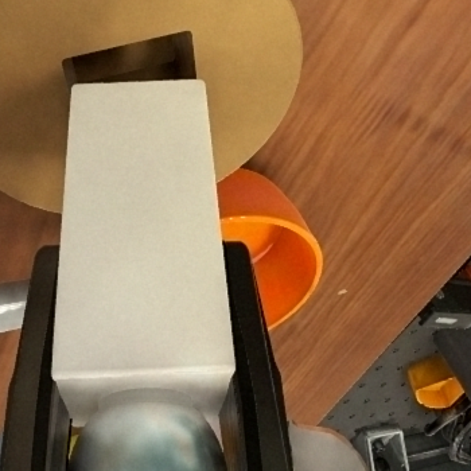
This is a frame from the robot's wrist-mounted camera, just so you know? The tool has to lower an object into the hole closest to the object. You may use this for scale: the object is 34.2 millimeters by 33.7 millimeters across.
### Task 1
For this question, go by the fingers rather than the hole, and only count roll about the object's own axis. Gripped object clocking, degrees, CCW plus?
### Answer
+2°

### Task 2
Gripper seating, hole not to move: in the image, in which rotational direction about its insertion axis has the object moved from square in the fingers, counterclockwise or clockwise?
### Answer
Counterclockwise

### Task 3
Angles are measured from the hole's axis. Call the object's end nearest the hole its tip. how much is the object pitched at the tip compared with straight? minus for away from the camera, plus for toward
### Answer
+7°

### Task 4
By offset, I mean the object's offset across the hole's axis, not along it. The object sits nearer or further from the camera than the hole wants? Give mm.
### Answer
Further, 3.8 mm.

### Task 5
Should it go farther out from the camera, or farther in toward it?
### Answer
Farther in toward the camera, 3.8 mm.

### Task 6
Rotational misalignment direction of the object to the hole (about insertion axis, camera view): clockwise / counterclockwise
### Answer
clockwise

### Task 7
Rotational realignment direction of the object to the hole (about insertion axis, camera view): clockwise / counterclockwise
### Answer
counterclockwise

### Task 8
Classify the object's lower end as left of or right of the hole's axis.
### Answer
Left

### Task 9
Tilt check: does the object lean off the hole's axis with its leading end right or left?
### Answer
Right

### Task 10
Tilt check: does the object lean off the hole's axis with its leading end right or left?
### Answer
Right

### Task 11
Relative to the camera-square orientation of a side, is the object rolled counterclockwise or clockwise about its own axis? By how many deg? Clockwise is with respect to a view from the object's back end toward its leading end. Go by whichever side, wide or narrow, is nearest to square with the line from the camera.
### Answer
1 degree counterclockwise

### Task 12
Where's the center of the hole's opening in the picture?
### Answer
(136, 95)

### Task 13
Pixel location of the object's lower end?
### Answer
(140, 122)

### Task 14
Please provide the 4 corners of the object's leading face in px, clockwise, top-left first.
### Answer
(71, 82), (204, 77), (200, 157), (84, 161)

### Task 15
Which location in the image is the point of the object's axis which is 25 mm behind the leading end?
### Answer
(142, 215)

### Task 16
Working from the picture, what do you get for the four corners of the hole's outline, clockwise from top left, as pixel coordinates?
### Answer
(60, 59), (191, 29), (201, 125), (86, 155)

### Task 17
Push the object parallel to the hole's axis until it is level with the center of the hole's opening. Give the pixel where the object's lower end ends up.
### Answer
(136, 105)
